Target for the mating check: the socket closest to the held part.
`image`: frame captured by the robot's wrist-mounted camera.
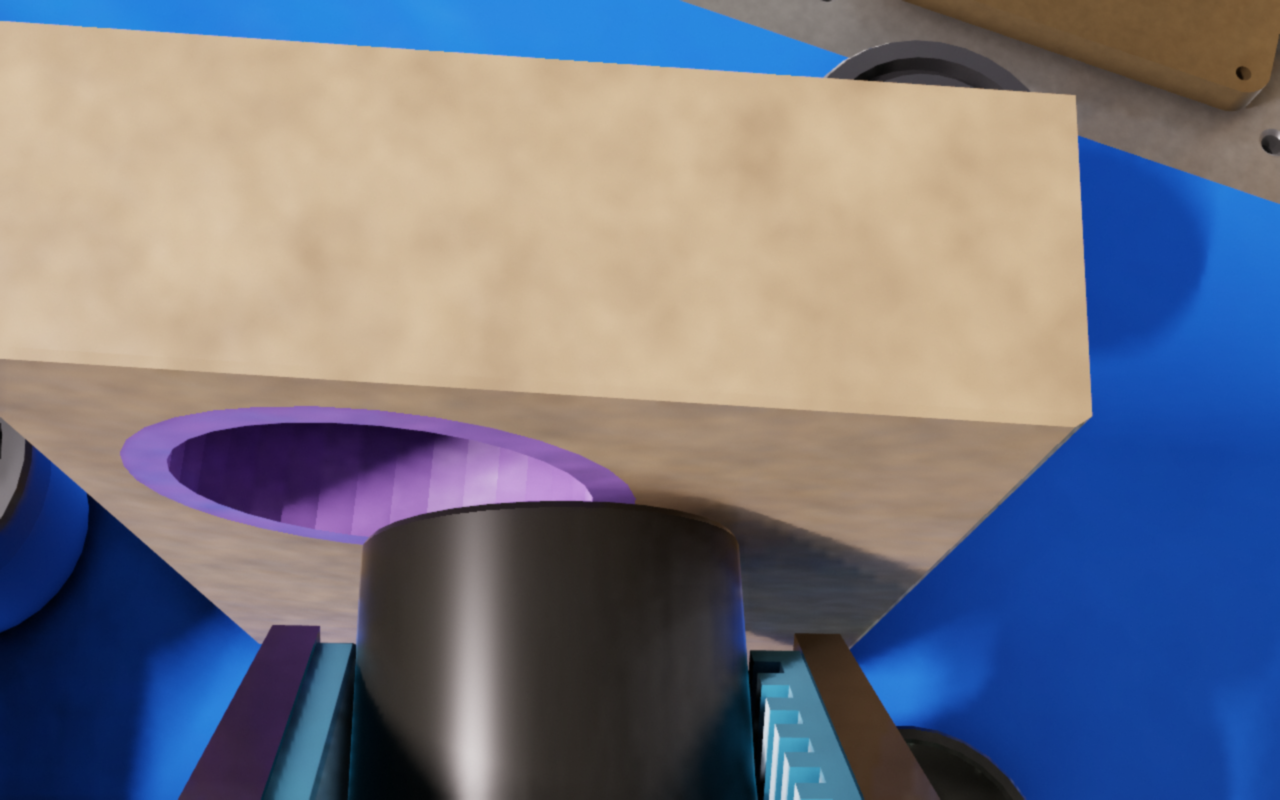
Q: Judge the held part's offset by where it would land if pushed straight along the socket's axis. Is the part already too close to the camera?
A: No
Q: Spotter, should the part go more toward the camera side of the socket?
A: Yes
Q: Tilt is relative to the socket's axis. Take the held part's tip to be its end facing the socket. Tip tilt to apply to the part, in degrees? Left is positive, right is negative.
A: -4.7°
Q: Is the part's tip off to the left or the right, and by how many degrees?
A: The left, 4.7°
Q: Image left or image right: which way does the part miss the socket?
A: Image right
